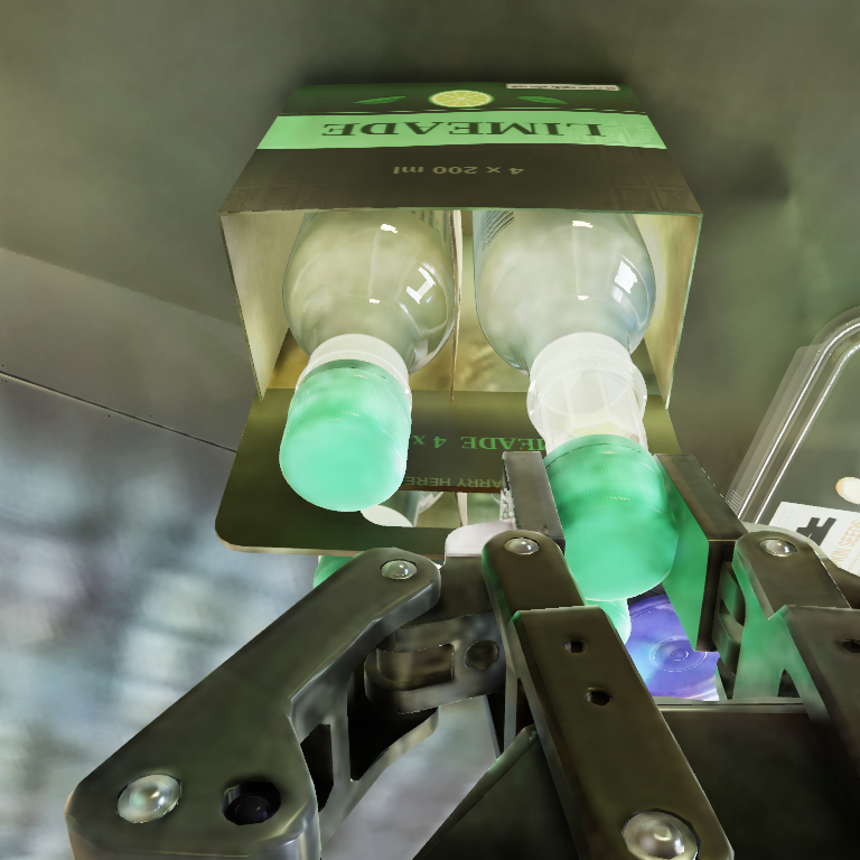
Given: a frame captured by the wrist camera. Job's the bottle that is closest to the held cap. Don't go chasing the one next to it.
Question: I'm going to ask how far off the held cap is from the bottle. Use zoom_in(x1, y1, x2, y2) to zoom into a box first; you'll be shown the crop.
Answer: zoom_in(470, 340, 730, 600)
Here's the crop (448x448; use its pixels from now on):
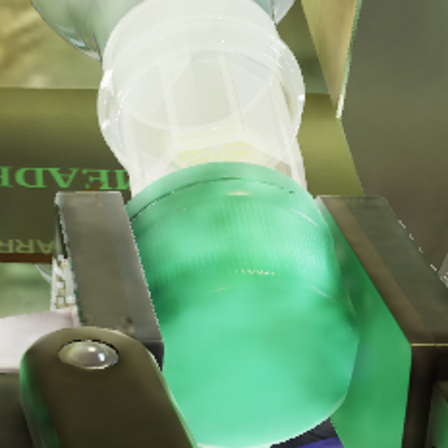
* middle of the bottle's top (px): (220, 202)
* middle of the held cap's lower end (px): (215, 246)
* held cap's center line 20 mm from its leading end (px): (242, 368)
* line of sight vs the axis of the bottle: 40°
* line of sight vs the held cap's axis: 41°
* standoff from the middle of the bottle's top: 2.1 mm
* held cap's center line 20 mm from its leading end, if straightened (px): (239, 370)
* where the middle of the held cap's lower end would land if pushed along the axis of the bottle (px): (213, 234)
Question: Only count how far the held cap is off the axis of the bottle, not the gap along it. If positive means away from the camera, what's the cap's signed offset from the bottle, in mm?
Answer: +4.7 mm
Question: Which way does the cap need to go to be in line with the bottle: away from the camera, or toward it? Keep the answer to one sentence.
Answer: It needs to go toward the camera.
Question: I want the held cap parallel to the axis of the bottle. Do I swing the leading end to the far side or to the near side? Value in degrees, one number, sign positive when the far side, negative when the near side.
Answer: -1
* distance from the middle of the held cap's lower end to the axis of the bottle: 4.9 mm
